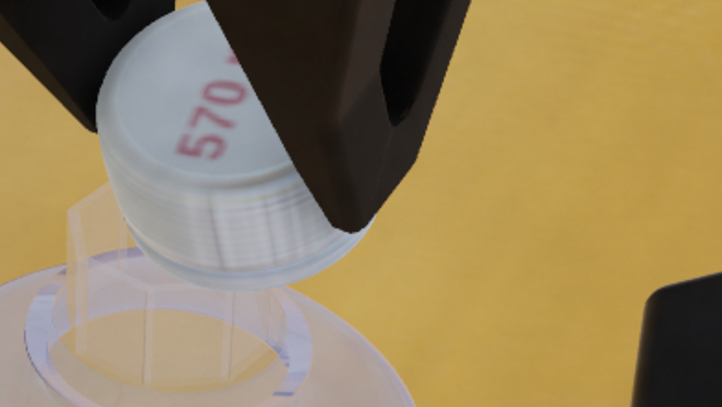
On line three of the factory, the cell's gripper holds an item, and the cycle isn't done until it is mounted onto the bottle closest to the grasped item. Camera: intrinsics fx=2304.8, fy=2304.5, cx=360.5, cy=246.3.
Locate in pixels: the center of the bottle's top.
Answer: [175, 227]

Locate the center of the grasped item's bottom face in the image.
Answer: [253, 191]

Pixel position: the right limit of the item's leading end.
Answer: [384, 184]

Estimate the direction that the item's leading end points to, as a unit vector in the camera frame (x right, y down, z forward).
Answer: [0.09, 0.64, 0.77]

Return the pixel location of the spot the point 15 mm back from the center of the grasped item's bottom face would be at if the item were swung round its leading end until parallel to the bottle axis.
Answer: [260, 86]

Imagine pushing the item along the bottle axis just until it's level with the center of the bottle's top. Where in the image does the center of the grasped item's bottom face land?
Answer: [250, 241]

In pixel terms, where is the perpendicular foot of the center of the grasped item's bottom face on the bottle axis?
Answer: [177, 178]

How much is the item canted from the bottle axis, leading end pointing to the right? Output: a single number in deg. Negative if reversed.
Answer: 10

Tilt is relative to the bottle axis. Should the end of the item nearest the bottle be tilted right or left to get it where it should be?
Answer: left

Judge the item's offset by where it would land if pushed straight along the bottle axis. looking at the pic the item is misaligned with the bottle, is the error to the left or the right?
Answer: to the right

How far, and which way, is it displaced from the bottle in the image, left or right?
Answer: 9.3 mm right

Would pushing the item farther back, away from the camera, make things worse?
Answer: No

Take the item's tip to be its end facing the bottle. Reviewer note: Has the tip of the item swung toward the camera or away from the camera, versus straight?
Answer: The tip has swung 15° away from the camera.

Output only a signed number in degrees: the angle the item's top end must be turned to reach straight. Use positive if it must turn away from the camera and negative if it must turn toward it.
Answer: 15

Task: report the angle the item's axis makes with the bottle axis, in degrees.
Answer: 18 deg
